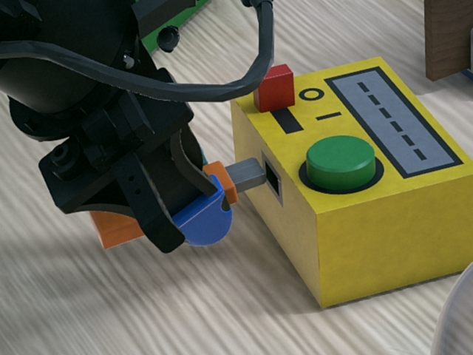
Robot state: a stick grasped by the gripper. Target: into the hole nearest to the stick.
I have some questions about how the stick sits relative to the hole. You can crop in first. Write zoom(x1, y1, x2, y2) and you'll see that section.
zoom(190, 100, 300, 210)
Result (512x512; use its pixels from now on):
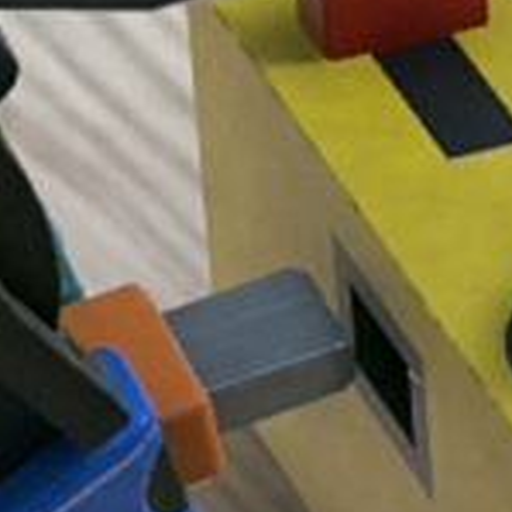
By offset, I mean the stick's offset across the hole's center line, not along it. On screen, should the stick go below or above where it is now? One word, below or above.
below
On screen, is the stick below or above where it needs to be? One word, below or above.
above
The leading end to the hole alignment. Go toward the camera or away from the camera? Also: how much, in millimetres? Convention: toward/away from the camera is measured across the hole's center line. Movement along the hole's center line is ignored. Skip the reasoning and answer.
1 mm away
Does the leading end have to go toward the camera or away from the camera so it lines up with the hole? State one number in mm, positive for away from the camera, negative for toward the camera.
1
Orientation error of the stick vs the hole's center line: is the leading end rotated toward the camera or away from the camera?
Toward
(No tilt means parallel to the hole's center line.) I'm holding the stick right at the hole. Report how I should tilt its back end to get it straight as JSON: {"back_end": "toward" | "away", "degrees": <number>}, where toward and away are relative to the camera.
{"back_end": "toward", "degrees": 5}
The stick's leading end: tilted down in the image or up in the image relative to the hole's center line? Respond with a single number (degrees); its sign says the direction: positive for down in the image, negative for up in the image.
-6
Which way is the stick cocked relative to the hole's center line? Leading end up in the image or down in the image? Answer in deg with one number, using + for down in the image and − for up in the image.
-6
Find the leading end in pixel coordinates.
(333, 322)
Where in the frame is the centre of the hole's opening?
(382, 364)
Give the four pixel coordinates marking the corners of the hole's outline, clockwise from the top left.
(351, 287), (408, 368), (413, 442), (357, 361)
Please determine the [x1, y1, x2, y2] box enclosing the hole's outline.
[351, 287, 413, 442]
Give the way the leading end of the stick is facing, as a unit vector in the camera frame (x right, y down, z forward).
[0.93, -0.33, 0.16]
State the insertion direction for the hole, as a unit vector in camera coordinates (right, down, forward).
[0.94, -0.23, 0.24]
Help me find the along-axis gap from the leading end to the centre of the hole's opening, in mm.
4
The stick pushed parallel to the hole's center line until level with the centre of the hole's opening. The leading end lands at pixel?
(371, 313)
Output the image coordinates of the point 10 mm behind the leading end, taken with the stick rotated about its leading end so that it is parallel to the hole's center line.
(225, 349)
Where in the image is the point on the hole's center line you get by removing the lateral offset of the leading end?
(344, 374)
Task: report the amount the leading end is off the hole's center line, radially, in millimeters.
5
